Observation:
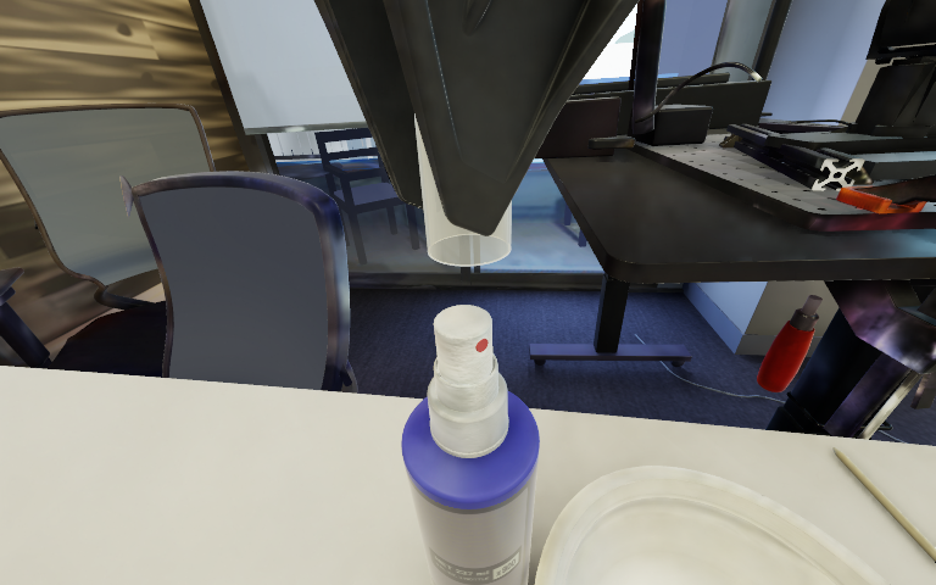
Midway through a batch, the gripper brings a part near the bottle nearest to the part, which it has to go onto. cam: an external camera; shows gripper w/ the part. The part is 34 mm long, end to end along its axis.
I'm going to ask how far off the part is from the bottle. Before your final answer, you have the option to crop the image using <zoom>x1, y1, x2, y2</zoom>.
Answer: <zoom>400, 190, 590, 380</zoom>
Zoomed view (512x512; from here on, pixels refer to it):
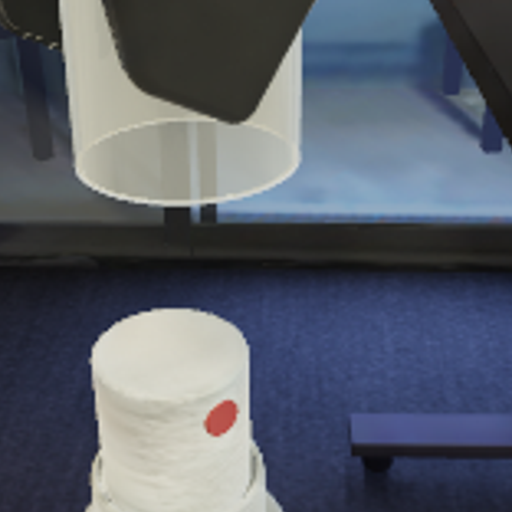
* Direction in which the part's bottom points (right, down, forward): [0.04, 0.87, 0.50]
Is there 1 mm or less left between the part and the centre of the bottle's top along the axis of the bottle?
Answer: No
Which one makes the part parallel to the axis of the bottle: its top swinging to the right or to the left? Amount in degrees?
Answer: Left, 1 degree
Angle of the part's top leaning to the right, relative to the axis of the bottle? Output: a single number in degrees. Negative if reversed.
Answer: 1
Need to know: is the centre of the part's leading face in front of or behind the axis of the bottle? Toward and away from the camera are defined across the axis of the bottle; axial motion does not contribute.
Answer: Behind
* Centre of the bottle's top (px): (169, 347)
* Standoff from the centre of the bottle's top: 21.6 mm
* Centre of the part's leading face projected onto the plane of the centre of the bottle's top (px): (197, 338)
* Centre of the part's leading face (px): (187, 157)
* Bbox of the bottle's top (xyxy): [90, 306, 249, 396]
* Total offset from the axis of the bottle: 3.4 mm
